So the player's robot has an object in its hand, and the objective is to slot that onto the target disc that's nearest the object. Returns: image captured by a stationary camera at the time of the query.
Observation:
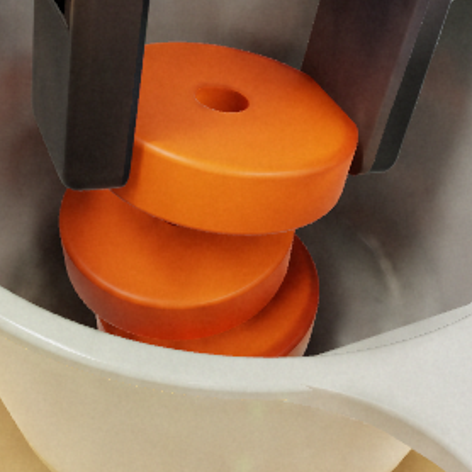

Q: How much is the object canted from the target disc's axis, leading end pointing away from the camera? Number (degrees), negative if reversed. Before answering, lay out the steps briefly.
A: If it were straight, the object would be seen about 45° from end-on
It's seen about 59° from end-on
Its rear end leans 59 - 45 = 14° farther from the camera, so its leading end points closer to the camera
Final answer: -14
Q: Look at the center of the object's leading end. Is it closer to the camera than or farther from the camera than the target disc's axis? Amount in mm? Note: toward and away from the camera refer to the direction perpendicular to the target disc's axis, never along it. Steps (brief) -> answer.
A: Leading end at (217, 159), target disc at (180, 207)
Gap along the axis ≈ 13.1 mm
Pushed straight on, it lands at (214, 218)
Its miss has a component of 9.6 px closer to the camera
Scale that way ≈ 4.84 px/mm
Offset = 9.6 / 4.84 = 2.0 mm
Final answer: closer, 2.0 mm
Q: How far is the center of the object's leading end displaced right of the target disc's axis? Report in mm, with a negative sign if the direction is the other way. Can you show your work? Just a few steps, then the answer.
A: Leading end at (217, 159), target disc at (180, 207)
Gap along the axis ≈ 13.1 mm
Pushed straight on, it lands at (214, 218)
Its miss has a component of 33.8 px right
Scale that way ≈ 6.46 px/mm
Offset = 33.8 / 6.46 = 5.2 mm
Final answer: +5.2
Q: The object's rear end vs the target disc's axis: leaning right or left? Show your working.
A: Leading end at (217, 159)
10 mm back along its center line: (230, 98)
If it were straight, that would be at (221, 107)
The difference has a component of 9.7 px right
At about 7.47 px/mm, that's 9.7 / 7.47 = 1.3 mm
Its rear end leans asin(1.3 / 10) = 7° that way, so its leading end points left
Final answer: right
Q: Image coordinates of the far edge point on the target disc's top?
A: (185, 127)
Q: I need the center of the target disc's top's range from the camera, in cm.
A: 11.8 cm
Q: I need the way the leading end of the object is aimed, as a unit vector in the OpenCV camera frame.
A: [-0.26, 0.81, 0.53]
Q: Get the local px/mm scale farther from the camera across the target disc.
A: 4.8
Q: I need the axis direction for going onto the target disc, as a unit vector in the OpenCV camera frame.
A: [-0.16, 0.65, 0.74]
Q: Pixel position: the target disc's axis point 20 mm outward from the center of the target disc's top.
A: (181, 112)
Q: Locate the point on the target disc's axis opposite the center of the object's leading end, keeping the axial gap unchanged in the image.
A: (181, 148)
